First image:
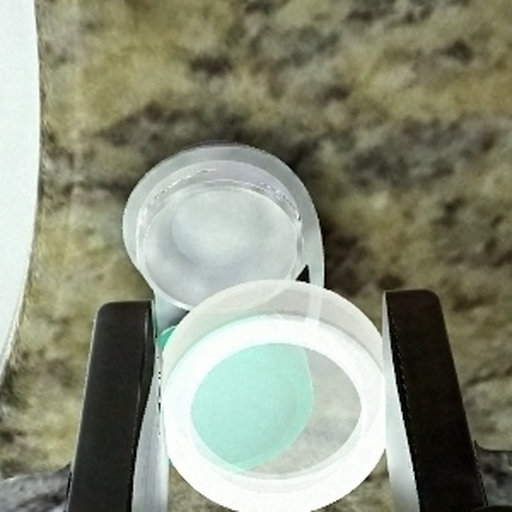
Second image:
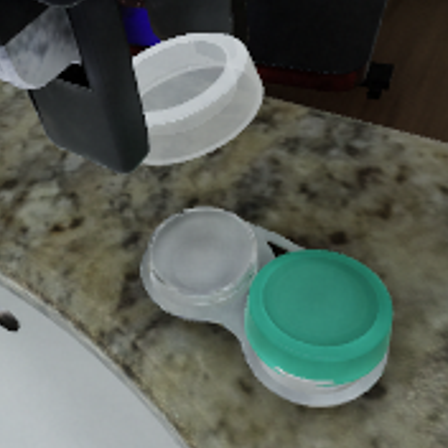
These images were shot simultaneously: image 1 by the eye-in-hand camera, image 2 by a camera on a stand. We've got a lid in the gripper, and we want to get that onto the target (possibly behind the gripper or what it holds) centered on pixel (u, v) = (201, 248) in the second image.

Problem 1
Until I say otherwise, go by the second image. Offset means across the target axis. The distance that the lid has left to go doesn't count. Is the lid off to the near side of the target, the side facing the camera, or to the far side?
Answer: far
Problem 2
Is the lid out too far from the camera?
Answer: Yes
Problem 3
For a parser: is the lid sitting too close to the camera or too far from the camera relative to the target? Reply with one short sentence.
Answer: It is too far from the camera.
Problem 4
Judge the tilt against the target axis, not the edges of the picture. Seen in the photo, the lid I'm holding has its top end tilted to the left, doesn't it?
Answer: Yes
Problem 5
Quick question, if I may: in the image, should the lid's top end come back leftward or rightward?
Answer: It should come back 13° rightward.
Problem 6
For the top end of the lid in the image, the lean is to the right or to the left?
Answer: left
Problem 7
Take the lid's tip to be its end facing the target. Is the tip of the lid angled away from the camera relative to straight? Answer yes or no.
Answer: no
